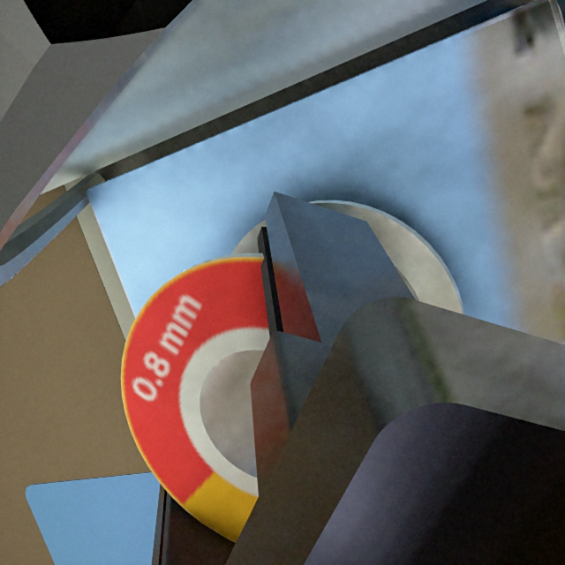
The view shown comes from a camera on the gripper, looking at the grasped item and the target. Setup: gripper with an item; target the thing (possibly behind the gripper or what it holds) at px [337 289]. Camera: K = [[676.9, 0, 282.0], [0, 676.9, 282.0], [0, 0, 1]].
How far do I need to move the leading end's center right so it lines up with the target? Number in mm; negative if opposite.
-0.9
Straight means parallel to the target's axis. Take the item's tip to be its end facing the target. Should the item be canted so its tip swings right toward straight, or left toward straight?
Right
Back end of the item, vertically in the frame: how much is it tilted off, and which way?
2°, down
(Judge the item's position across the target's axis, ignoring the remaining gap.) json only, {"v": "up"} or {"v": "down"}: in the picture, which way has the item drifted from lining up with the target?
{"v": "down"}
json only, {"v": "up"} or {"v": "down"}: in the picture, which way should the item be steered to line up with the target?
{"v": "up"}
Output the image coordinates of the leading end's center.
(336, 324)
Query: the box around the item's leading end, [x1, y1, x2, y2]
[221, 200, 465, 435]
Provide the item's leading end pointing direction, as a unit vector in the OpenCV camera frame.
[0.34, -0.31, 0.89]
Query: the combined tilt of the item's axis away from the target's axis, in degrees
4
